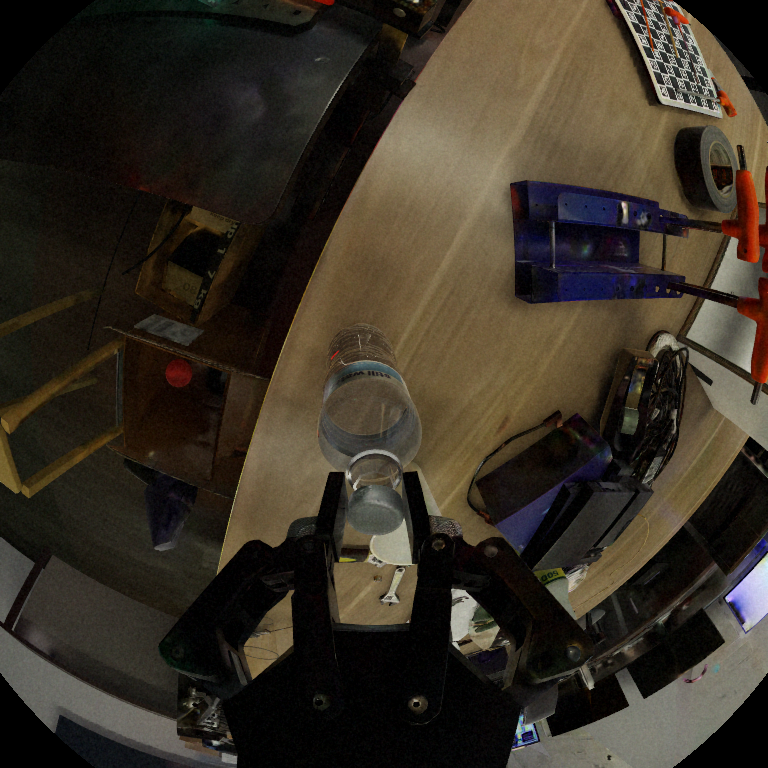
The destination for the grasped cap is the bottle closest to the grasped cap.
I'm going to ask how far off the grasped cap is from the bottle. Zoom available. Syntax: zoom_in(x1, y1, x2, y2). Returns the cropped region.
zoom_in(330, 430, 430, 530)
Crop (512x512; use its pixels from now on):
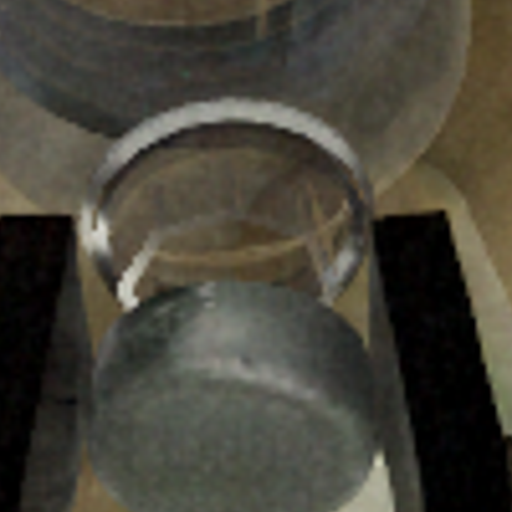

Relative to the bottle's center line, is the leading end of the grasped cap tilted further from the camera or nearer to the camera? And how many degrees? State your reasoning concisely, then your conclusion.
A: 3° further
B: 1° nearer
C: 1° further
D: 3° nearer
If it were straight, the grasped cap would be seen about 47° from end-on
It's seen about 50° from end-on
Its rear end leans 50 - 47 = 3° further from the camera, so its leading end points nearer to the camera
Answer: D

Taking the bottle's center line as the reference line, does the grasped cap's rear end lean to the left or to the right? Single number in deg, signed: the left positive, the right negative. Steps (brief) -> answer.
Leading end at (232, 374)
10 mm back along its center line: (234, 459)
If it were straight, that would be at (241, 455)
The difference has a component of 7.5 px to the left
At about 11.33 px/mm, that's 7.5 / 11.33 = 0.7 mm
Its rear end leans asin(0.7 / 10) = 4° that way, so its leading end points to the right
Answer: 4

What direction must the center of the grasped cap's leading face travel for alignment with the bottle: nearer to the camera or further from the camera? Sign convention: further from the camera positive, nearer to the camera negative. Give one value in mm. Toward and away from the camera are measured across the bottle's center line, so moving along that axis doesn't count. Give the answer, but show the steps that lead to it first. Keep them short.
Leading end at (232, 374), bottle at (229, 290)
Gap along the axis ≈ 8.0 mm
Pushed straight on, it lands at (226, 315)
Its miss has a component of 24.5 px further from the camera
Scale that way ≈ 7.34 px/mm
Offset = 24.5 / 7.34 = 3.3 mm
Answer: -3.3
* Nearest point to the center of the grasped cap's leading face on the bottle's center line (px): (235, 350)
